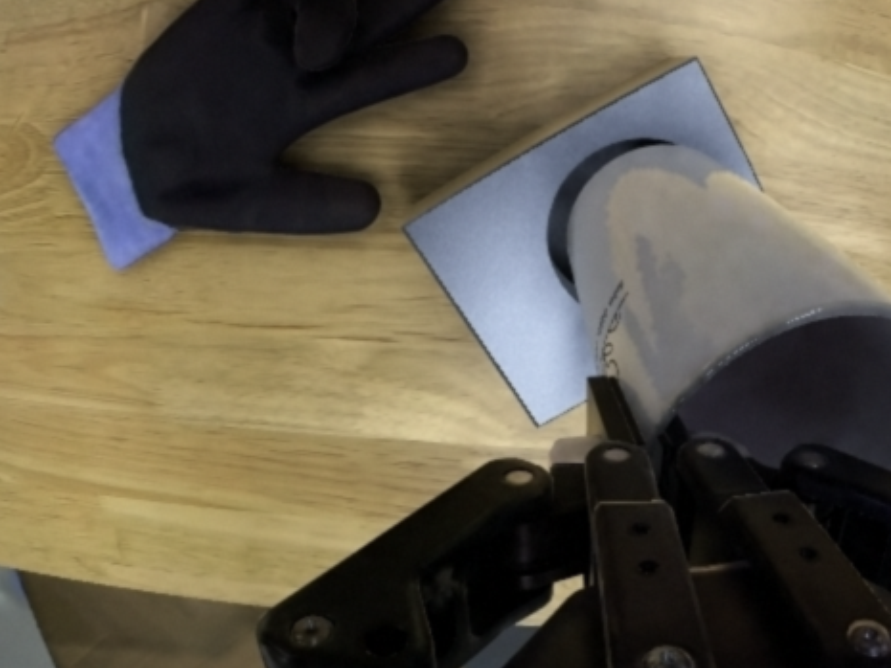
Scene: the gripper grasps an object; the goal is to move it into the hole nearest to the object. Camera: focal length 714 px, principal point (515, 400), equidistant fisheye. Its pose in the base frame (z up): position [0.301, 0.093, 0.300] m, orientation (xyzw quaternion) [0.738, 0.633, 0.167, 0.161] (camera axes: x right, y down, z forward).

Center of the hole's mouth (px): (643, 234)
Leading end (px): (656, 231)
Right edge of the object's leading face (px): (740, 231)
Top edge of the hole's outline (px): (647, 138)
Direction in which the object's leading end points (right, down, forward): [-0.12, -0.60, 0.79]
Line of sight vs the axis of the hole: 18 deg
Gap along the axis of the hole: 7 mm
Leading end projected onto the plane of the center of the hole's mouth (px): (652, 226)
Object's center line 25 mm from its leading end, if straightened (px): (673, 248)

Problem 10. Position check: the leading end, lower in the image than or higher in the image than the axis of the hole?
Higher

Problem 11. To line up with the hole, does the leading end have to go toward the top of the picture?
No

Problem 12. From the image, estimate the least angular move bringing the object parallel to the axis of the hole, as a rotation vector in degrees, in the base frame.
[3, -11, 0]

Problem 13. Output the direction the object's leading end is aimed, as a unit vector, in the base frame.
[-0.19, -0.05, -0.98]

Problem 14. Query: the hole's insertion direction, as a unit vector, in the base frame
[0.00, 0.00, -1.00]

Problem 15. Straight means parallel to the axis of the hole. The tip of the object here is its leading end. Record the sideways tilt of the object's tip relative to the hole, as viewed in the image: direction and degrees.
Left, 4°

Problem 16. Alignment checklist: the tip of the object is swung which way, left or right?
left

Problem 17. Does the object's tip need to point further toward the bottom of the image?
Yes

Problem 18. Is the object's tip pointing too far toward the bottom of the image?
No

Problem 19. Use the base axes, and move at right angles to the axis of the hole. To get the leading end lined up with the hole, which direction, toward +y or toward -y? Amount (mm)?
4 mm -y
